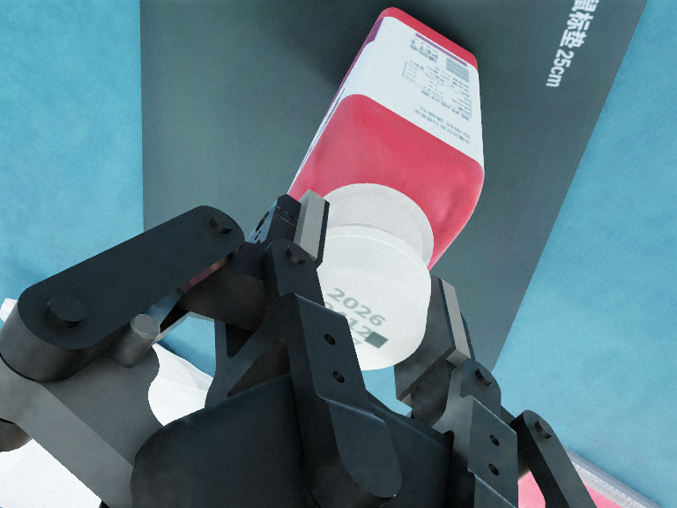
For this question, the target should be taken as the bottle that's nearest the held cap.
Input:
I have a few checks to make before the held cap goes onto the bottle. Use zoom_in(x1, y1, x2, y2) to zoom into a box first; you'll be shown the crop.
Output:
zoom_in(290, 180, 490, 380)
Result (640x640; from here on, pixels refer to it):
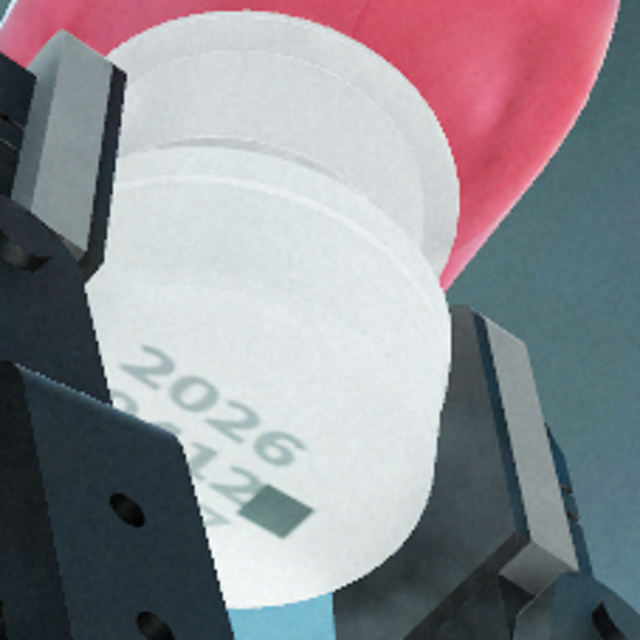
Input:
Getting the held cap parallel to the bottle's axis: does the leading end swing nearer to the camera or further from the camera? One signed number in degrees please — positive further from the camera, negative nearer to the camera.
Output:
+7.1
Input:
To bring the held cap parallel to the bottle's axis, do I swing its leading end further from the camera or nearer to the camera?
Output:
Further
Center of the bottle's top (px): x=226, y=299
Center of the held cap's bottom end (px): x=224, y=323
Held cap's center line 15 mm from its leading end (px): x=197, y=443
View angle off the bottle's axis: 35.8°
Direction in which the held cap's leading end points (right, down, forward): [0.18, -0.64, 0.75]
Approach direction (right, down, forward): [0.16, -0.55, 0.82]
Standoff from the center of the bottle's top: 3.5 mm
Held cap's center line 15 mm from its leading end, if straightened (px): x=201, y=428
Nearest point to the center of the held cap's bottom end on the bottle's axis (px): x=221, y=321
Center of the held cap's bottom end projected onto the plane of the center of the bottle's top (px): x=229, y=300
